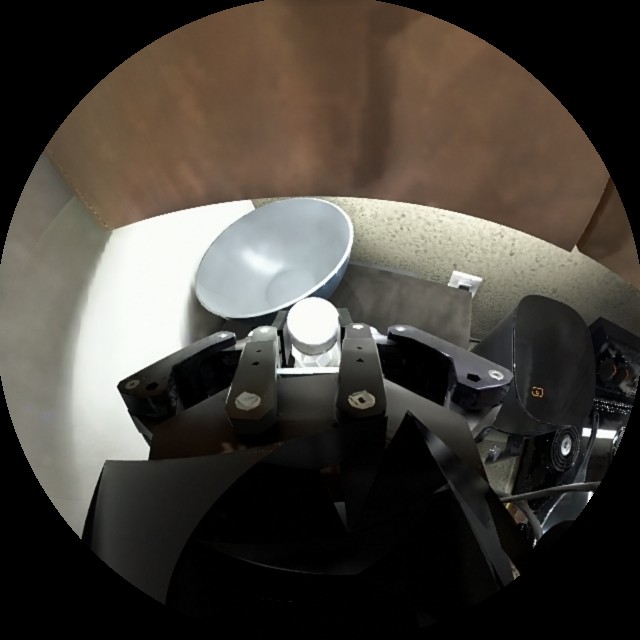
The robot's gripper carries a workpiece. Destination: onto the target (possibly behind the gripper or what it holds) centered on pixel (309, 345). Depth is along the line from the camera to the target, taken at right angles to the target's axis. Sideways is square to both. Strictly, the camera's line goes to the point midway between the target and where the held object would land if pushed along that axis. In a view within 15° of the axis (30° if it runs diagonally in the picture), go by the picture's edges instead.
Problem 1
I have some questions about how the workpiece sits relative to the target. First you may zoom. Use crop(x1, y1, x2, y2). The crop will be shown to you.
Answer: crop(270, 290, 370, 390)
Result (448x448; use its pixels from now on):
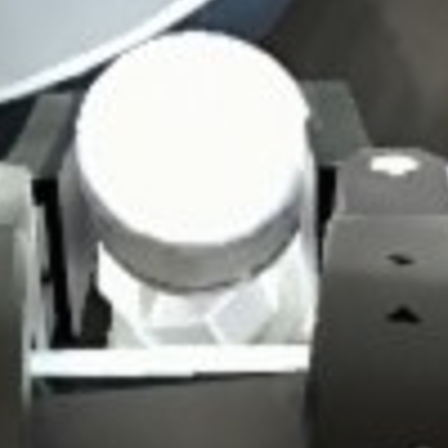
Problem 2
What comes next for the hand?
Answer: Tilt the workpiece's top 6° left and 14° to the far side, pivoting on its lower end. Move the workpiece 7 mm left and 2 mm to the near side. Then guide it straight on.
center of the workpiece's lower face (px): [197, 192]
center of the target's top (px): [175, 249]
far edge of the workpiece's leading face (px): [147, 104]
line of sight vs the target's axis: 28°
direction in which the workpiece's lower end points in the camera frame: [0.01, 0.36, 0.93]
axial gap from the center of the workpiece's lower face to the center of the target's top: 8 mm
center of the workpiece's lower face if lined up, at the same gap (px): [160, 226]
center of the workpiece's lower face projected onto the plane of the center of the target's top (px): [210, 216]
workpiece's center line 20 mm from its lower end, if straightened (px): [160, 123]
